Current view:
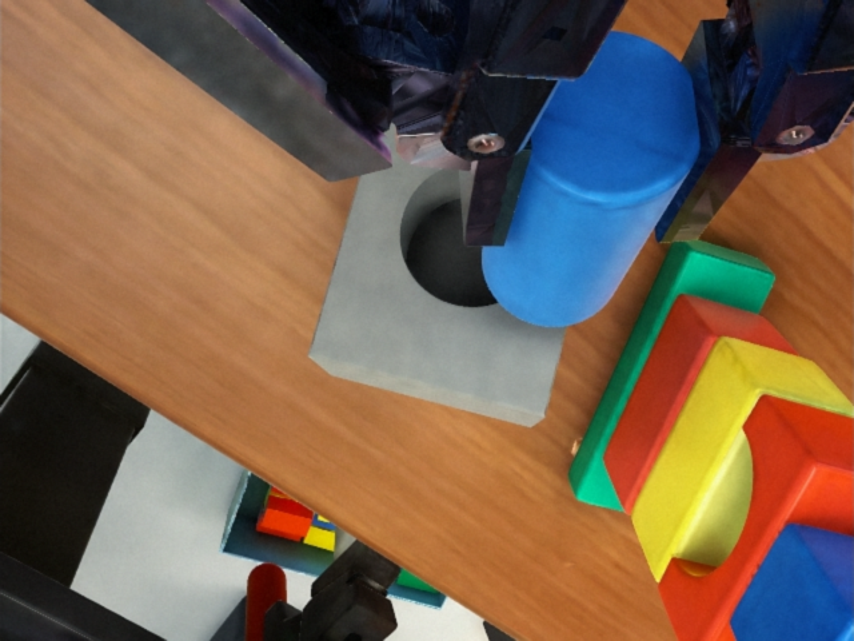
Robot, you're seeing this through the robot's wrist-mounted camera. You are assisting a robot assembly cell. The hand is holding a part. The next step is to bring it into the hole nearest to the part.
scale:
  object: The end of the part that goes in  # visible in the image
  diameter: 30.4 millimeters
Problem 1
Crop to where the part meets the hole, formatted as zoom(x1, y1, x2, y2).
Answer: zoom(390, 0, 840, 450)
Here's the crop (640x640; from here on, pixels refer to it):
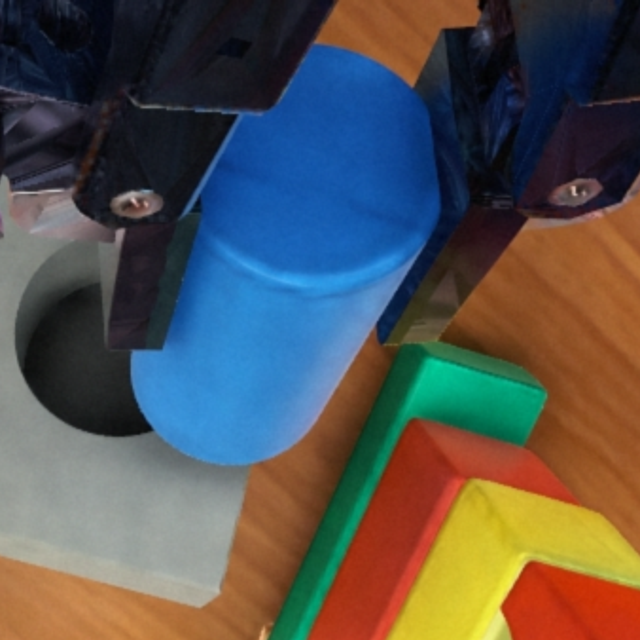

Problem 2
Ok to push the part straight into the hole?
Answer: Not yet. Swing the part's back end 3 degrees left and 8 degrees toward the bottom of the picture, pivoting on its leading end. Shift the part 16.3 mm left and 7.2 mm toward the top of the picture. Then push it straight in.
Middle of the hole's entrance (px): (119, 331)
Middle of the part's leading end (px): (229, 371)
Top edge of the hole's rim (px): (118, 229)
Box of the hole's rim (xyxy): [14, 229, 224, 436]
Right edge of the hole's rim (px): (226, 330)
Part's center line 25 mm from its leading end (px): (257, 301)
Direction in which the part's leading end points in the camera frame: [-0.02, 0.30, 0.95]
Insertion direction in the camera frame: [0.03, 0.17, 0.99]
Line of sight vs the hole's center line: 15 degrees
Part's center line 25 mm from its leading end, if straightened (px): (248, 326)
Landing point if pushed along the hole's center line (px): (226, 376)
